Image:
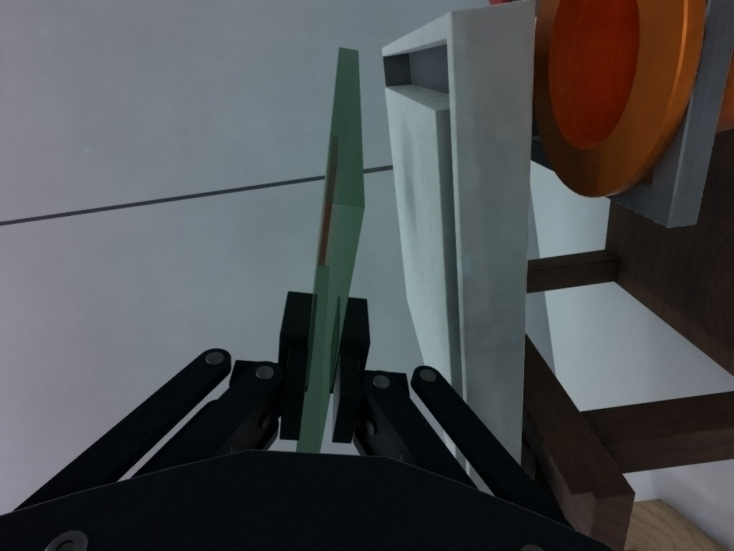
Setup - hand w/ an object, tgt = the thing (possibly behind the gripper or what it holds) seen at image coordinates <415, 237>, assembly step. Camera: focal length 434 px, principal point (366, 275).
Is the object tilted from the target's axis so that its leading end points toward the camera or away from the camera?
away
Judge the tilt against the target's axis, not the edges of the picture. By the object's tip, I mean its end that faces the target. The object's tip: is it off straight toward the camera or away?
Away, by 7.0°.
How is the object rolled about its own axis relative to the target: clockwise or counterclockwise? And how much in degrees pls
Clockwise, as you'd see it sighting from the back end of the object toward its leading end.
14.8 degrees clockwise
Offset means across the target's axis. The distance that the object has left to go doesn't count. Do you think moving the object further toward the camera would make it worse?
Yes
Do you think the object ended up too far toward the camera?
Yes
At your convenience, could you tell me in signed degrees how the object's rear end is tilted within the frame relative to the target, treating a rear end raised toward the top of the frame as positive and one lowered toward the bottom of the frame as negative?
+14.5°
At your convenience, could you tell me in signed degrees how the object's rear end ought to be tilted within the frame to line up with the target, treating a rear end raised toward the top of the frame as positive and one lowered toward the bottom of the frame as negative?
-14.5°
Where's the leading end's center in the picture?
(339, 246)
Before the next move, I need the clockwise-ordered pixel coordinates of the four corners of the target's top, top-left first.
(380, 46), (447, 8), (470, 535), (406, 300)
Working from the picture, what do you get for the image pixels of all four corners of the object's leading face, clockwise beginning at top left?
(358, 50), (365, 206), (316, 472), (330, 260)
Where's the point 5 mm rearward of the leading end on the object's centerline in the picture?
(323, 244)
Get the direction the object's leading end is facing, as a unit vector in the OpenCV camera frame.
[0.99, 0.11, 0.12]
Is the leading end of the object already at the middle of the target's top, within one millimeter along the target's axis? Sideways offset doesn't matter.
no
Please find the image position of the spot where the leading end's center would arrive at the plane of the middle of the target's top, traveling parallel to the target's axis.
(424, 234)
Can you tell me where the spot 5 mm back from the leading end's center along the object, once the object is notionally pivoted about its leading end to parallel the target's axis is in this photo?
(323, 248)
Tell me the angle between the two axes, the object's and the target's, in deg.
16.1
